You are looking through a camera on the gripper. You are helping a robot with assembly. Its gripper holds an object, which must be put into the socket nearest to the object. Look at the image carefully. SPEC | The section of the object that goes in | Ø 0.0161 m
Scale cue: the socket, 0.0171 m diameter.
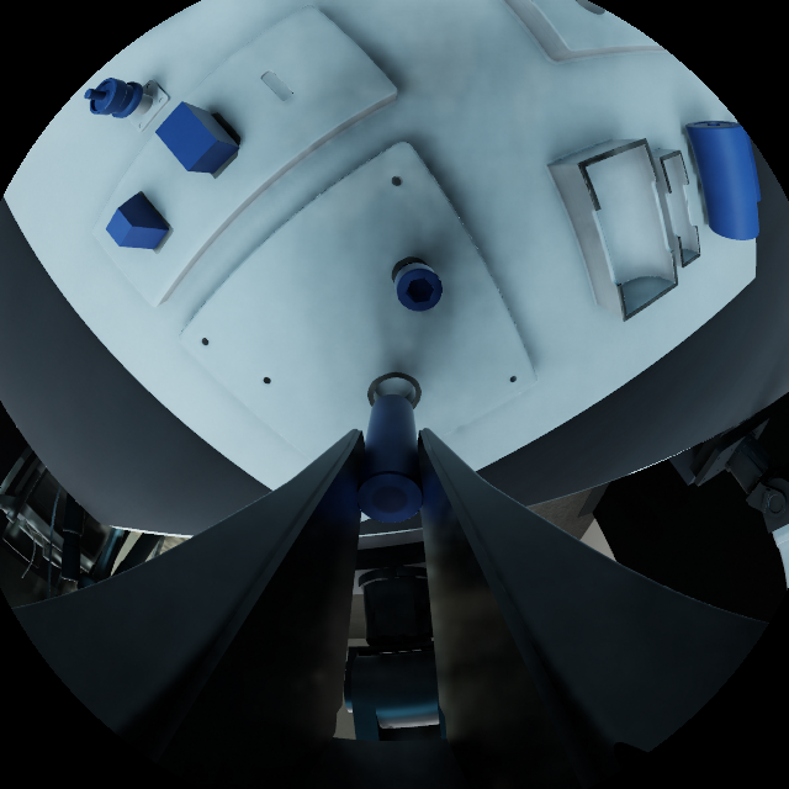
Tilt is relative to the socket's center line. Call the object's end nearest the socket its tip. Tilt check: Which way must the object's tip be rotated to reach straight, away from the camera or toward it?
The tip must be rotated 16.1° toward the camera.
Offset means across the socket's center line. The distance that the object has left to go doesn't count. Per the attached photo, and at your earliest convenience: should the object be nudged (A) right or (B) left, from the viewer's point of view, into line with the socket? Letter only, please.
A
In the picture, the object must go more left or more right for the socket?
More right
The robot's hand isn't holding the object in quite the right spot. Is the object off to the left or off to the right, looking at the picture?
It's off to the left.
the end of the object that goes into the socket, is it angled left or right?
right
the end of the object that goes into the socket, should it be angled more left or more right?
left
